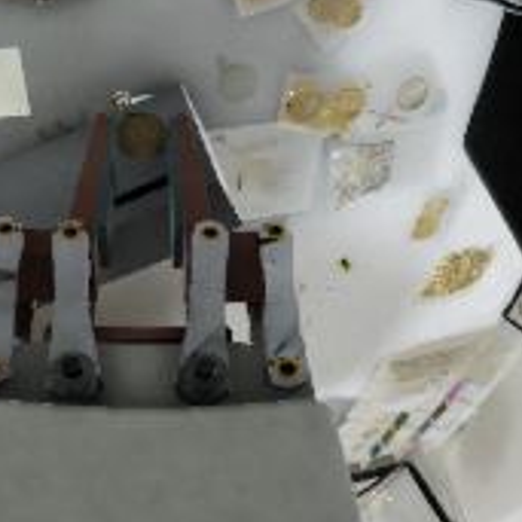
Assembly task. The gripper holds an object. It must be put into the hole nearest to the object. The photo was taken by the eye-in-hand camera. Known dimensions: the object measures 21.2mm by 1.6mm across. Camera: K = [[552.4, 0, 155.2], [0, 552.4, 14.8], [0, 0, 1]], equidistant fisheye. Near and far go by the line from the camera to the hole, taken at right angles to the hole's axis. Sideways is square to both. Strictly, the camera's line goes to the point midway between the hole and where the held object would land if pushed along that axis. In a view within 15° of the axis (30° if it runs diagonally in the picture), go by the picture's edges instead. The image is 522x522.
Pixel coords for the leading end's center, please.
(153, 159)
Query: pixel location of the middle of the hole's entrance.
(141, 191)
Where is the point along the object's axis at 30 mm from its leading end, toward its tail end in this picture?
(120, 96)
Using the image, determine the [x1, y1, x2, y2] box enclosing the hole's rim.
[111, 172, 172, 209]
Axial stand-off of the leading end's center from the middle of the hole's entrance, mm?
12.3 mm
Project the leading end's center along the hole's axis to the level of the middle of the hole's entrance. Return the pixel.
(166, 180)
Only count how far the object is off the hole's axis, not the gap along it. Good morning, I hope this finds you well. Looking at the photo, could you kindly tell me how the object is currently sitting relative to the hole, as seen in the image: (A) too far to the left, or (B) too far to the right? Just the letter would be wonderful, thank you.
B
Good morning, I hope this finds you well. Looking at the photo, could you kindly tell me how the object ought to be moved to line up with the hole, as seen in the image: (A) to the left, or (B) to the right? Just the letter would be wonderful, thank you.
A
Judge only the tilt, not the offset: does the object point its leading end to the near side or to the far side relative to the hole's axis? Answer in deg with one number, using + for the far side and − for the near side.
-7.1
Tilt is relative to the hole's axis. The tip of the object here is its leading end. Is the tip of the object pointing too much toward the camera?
Yes
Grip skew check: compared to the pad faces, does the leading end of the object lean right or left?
Right
